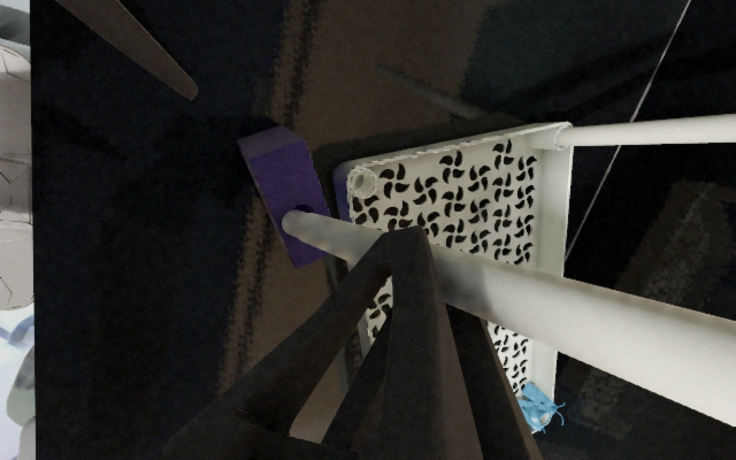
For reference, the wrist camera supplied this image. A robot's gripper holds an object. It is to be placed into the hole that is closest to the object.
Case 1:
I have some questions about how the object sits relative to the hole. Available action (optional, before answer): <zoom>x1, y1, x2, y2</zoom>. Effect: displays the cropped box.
<zoom>210, 180, 340, 310</zoom>
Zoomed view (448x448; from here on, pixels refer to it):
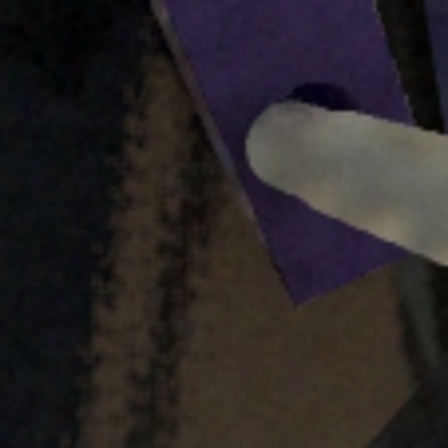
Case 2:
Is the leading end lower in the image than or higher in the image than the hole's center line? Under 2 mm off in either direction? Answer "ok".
Higher
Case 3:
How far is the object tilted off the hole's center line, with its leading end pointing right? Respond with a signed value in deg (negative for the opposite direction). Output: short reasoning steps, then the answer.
Leading end at (285, 144)
30 mm back along its center line: (387, 178)
If it were straight, that would be at (343, 230)
The difference has a component of 50.6 px right
At about 7.81 px/mm, that's 50.6 / 7.81 = 6.5 mm
Its tail end leans asin(6.5 / 30) = 13° that way, so its leading end points left
=> -13
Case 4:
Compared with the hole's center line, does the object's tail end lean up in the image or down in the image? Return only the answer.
Up
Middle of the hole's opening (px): (315, 128)
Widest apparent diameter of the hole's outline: 99 px
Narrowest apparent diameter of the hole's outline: 89 px
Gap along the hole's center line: 12.2 mm
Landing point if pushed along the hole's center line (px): (266, 115)
